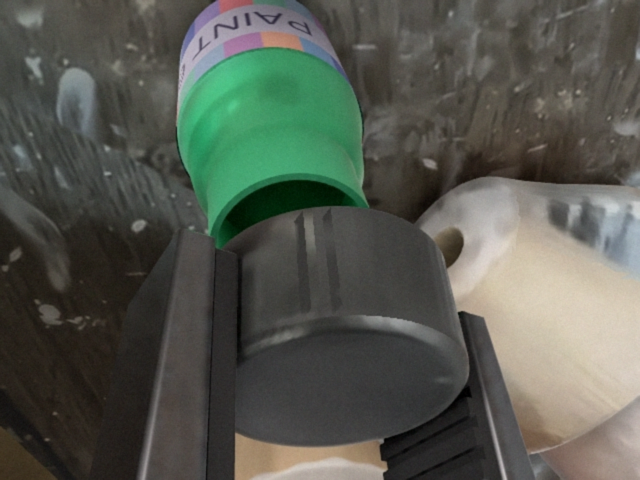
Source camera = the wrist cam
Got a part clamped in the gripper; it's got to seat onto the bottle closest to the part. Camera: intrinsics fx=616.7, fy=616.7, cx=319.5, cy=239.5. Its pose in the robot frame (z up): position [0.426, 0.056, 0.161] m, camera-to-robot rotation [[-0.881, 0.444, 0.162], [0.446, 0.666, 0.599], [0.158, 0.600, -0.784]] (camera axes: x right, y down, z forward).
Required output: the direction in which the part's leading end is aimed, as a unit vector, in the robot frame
[-0.16, -0.15, -0.97]
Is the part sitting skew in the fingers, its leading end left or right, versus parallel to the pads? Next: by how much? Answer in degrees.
right, 1°
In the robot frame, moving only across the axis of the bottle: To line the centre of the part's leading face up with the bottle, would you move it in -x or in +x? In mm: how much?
+x, 3.8 mm
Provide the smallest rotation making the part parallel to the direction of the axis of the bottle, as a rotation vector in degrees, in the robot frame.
[9, -9, 0]
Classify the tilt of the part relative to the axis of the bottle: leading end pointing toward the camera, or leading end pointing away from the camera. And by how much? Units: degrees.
toward, 11°
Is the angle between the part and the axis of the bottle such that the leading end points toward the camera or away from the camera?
toward
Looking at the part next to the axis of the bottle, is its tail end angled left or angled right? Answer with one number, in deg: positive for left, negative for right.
6
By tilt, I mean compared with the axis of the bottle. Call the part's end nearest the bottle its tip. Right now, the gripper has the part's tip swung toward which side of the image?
Right
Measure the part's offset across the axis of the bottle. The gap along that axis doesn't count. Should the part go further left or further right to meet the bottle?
left
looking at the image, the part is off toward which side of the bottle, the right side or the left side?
the right side
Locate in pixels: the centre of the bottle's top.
[293, 245]
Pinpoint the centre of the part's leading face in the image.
[325, 288]
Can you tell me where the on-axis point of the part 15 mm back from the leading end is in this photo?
[334, 380]
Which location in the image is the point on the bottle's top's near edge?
[276, 174]
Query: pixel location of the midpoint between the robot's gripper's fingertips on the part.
[314, 320]
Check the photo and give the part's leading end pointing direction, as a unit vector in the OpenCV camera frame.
[-0.08, -0.76, 0.65]
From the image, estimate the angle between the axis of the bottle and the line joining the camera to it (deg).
38°
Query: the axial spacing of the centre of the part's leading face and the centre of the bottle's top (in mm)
14.1 mm
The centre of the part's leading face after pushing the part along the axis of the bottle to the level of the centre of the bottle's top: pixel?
[311, 231]
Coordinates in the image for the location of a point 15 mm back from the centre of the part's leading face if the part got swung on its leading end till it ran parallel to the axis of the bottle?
[344, 365]
